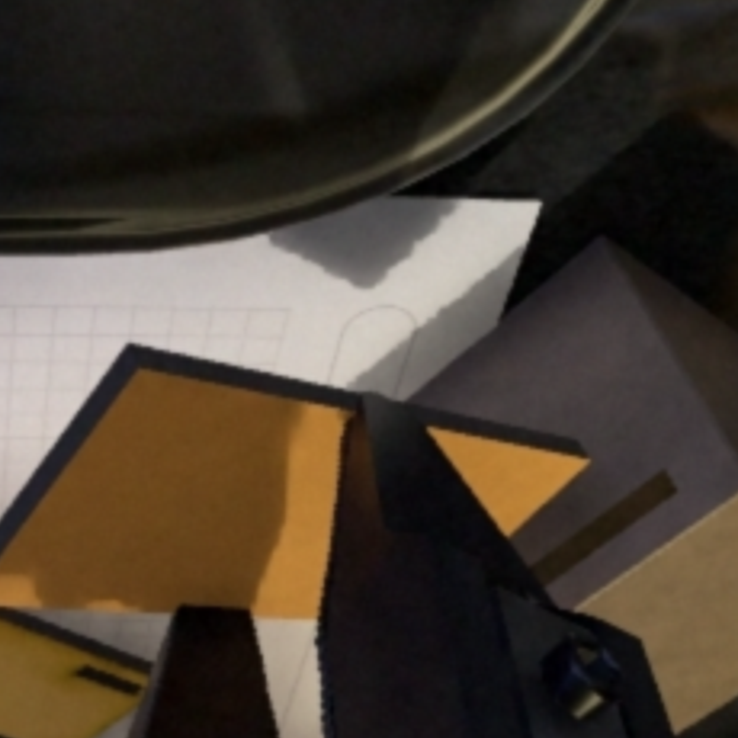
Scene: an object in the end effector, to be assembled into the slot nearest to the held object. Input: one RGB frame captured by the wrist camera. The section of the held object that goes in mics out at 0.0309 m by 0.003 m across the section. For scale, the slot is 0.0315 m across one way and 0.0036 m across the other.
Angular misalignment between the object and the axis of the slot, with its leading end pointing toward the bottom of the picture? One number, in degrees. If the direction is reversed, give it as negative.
-13

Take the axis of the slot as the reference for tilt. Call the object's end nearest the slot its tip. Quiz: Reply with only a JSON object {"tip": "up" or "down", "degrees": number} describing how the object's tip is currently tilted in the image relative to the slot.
{"tip": "up", "degrees": 13}

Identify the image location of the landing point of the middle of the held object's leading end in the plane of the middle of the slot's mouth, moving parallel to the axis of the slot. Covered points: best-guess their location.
(560, 569)

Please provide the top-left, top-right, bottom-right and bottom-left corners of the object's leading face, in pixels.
(408, 604), (577, 439), (591, 460), (419, 625)

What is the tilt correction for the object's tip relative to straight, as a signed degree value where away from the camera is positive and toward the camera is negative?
-6°

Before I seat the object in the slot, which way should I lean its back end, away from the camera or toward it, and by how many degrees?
Away from the camera, by 6 degrees.

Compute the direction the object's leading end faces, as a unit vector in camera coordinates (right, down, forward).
[0.78, 0.18, 0.60]

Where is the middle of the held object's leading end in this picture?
(495, 536)

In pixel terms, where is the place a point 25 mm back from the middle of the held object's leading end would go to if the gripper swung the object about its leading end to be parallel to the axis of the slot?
(343, 458)

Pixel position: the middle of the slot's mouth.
(565, 556)

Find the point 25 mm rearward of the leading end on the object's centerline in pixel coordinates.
(340, 516)

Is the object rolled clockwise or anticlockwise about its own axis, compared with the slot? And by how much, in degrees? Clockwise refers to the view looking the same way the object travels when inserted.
anticlockwise, 2 degrees

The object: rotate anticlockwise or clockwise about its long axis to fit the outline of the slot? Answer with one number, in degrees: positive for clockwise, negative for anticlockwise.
2

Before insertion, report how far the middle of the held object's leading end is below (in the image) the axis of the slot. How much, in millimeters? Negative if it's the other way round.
2

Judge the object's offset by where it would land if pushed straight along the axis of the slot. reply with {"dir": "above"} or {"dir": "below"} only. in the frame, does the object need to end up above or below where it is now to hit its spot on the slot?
{"dir": "above"}

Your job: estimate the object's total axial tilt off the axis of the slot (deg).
14 degrees
